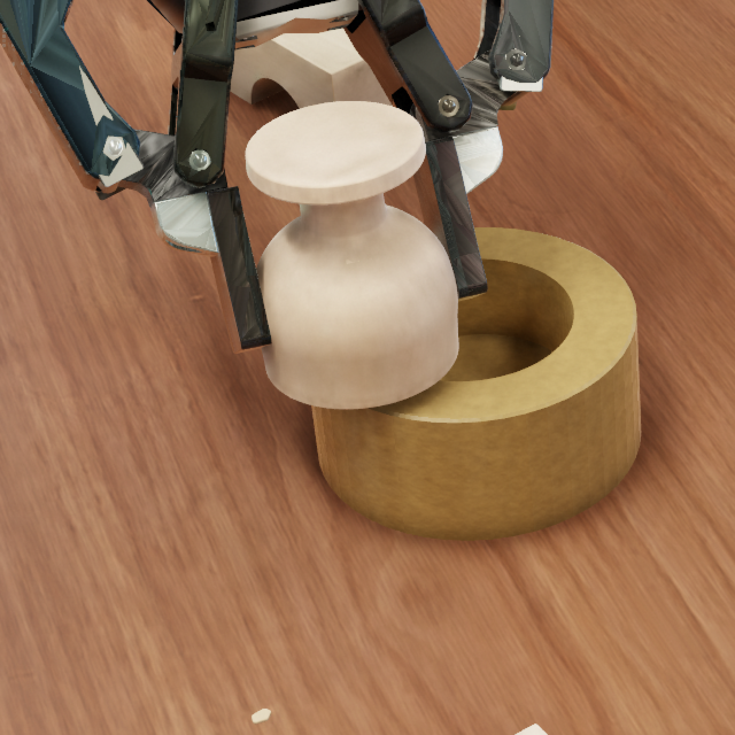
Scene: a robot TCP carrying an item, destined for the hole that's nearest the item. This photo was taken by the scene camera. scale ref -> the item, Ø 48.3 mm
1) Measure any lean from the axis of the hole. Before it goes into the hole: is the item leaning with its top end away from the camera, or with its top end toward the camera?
away
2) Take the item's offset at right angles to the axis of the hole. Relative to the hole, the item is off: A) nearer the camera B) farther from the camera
A
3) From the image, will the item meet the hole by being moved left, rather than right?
No
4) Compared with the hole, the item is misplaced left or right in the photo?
Left
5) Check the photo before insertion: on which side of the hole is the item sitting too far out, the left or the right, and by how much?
The left, 26 mm
